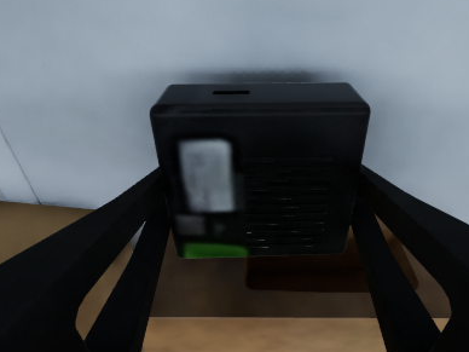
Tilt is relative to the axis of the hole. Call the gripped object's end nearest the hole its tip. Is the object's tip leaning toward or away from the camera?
It's leaning toward the camera.
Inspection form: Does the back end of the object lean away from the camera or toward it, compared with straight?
The back end leans 4° away from the camera.
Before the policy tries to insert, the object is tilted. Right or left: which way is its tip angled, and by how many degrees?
Right, 2 degrees
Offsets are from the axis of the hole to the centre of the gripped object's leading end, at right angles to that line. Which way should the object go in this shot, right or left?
It should go right.
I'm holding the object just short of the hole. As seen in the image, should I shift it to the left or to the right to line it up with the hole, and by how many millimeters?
To the right, 30.6 mm
